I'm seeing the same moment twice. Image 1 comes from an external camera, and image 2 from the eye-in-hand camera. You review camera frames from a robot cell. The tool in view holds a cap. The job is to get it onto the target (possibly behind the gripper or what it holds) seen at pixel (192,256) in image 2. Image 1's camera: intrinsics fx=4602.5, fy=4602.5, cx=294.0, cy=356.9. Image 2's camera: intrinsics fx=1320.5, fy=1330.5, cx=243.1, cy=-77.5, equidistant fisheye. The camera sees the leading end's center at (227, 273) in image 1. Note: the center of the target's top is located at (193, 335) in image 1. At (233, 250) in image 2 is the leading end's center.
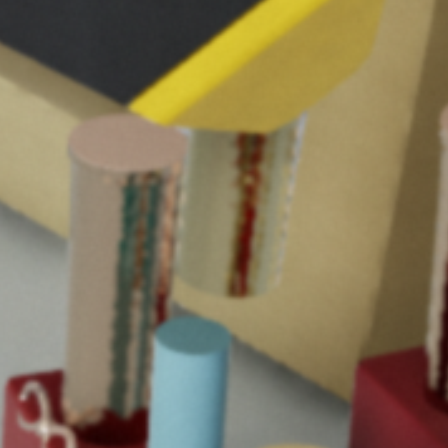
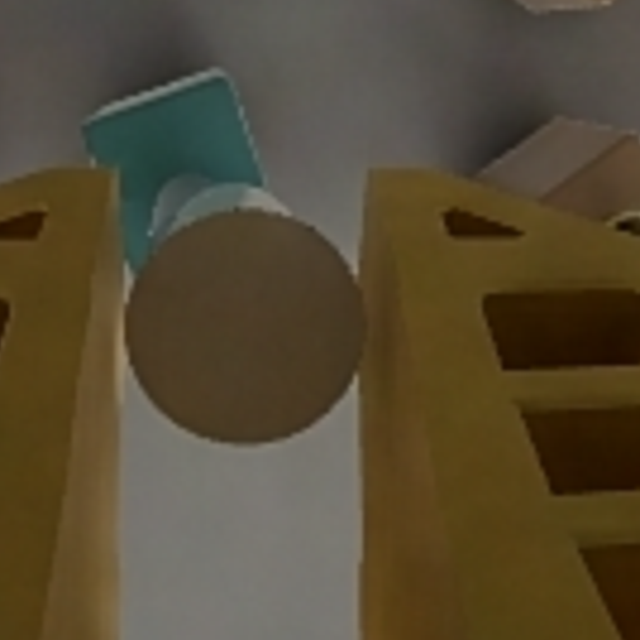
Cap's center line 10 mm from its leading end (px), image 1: (236, 198)
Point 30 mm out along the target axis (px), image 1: (208, 115)
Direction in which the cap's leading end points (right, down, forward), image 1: [-0.11, 0.88, 0.47]
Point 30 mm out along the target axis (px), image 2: (193, 316)
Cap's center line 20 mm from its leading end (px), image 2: (237, 277)
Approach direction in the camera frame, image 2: [-0.04, 0.09, 1.00]
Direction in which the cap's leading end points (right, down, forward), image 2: [-0.02, 0.14, 0.99]
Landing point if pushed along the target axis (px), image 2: (229, 234)
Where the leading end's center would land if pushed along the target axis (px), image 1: (221, 349)
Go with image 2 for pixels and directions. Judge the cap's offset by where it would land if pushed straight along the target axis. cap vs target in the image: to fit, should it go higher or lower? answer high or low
low
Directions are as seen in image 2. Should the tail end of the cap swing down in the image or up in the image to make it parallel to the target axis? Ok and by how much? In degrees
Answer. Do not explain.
3 deg down
